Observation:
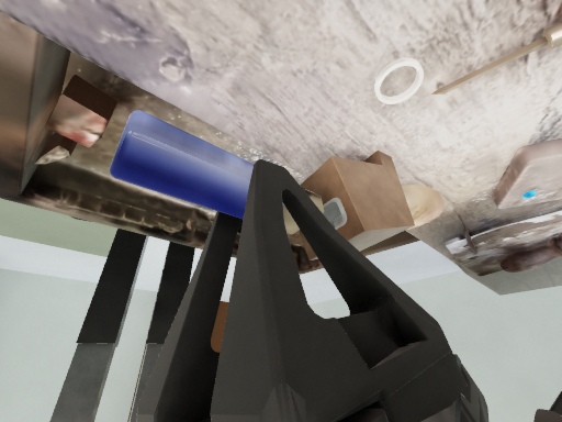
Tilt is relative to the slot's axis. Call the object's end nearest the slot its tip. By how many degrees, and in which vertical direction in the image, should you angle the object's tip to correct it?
18.2° up

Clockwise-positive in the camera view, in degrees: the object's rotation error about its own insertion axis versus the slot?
-3.7°

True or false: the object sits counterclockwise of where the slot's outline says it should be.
True.

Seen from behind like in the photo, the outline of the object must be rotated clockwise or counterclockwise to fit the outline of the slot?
clockwise

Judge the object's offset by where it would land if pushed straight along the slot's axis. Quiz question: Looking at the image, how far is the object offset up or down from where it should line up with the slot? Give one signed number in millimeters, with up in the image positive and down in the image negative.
+3.1 mm

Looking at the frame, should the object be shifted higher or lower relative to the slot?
Lower
